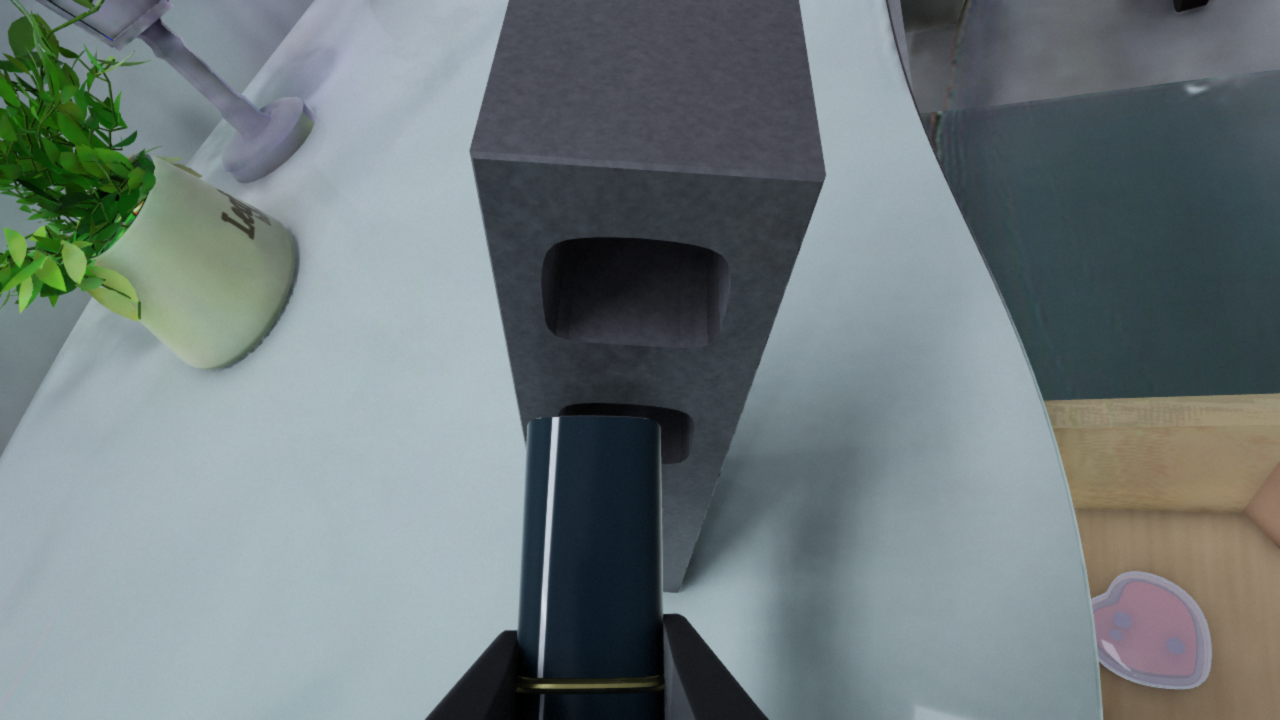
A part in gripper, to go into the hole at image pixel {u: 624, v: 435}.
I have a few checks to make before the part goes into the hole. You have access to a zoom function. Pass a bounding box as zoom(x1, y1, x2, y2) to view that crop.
zoom(280, 140, 860, 720)
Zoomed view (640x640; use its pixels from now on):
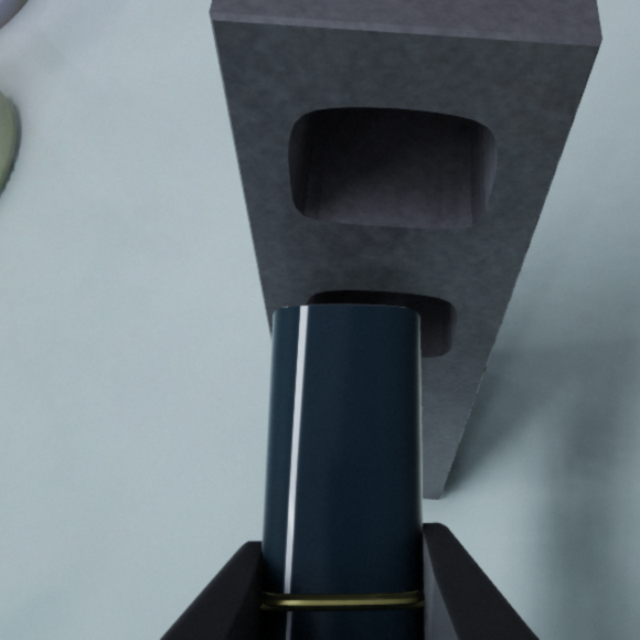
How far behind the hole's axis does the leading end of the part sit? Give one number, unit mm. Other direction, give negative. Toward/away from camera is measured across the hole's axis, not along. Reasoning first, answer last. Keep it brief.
Leading end at (347, 318), hole at (380, 325)
Gap along the axis ≈ 6.1 mm
Pushed straight in, it lands at (350, 282)
Its miss has a component of 40.8 px toward the viewer
Scale that way ≈ 3.06 px/mm
Offset = 40.8 / 3.06 = 13.3 mm
Answer: -13.3
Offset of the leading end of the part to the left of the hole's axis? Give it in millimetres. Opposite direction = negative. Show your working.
Leading end at (347, 318), hole at (380, 325)
Gap along the axis ≈ 6.1 mm
Pushed straight in, it lands at (350, 282)
Its miss has a component of 33.3 px to the left
Scale that way ≈ 6.32 px/mm
Offset = 33.3 / 6.32 = 5.3 mm
Answer: 5.3
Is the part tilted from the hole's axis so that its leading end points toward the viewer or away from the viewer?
Toward
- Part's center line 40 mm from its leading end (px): (342, 620)
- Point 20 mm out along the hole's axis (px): (373, 443)
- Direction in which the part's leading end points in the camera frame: [0.00, -0.95, 0.33]
